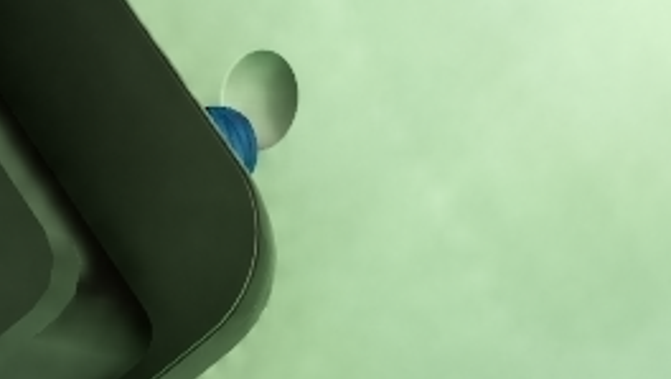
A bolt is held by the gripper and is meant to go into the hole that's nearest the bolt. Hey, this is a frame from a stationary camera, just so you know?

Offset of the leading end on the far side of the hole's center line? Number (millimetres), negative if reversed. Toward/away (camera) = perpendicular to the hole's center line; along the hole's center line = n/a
1.2
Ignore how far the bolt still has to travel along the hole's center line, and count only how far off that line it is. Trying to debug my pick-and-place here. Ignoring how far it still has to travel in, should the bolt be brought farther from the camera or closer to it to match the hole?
Closer
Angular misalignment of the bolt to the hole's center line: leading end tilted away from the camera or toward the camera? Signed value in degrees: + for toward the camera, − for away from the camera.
-7
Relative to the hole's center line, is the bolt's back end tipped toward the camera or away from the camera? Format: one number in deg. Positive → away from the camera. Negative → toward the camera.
-7
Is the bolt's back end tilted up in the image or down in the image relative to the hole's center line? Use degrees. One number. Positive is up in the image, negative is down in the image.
-7
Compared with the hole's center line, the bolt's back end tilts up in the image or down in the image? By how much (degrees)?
Down, 7°
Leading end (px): [222, 151]
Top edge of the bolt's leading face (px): [225, 106]
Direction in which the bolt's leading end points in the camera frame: [0.54, -0.03, 0.84]
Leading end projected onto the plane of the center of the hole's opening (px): [240, 153]
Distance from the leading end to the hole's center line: 5.2 mm
